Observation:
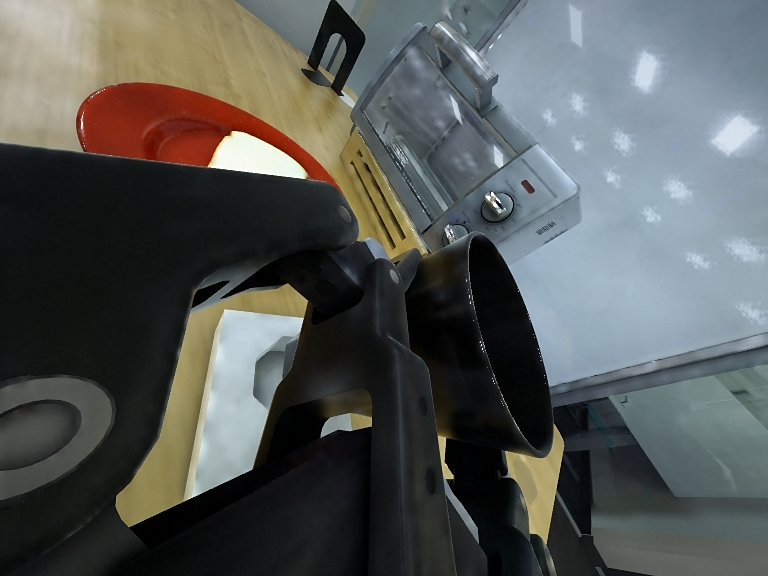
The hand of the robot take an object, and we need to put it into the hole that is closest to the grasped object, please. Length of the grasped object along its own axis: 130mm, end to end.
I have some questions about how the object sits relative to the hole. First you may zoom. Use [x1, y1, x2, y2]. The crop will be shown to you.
[190, 70, 650, 530]
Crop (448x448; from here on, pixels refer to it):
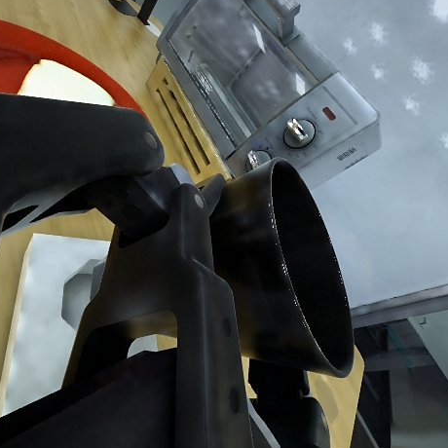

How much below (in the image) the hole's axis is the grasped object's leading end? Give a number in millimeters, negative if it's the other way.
-6.2

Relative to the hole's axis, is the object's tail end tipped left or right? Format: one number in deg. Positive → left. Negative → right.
-10

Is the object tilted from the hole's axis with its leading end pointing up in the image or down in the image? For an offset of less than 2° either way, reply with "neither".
Up

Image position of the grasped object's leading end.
(124, 284)

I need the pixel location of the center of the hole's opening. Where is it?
(105, 296)

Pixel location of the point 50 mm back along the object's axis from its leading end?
(170, 276)

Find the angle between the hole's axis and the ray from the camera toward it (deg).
25°

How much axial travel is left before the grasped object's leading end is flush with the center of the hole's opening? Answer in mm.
13.8 mm

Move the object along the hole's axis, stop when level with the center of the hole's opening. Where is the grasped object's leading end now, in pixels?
(116, 290)

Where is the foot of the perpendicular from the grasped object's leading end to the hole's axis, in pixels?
(112, 290)
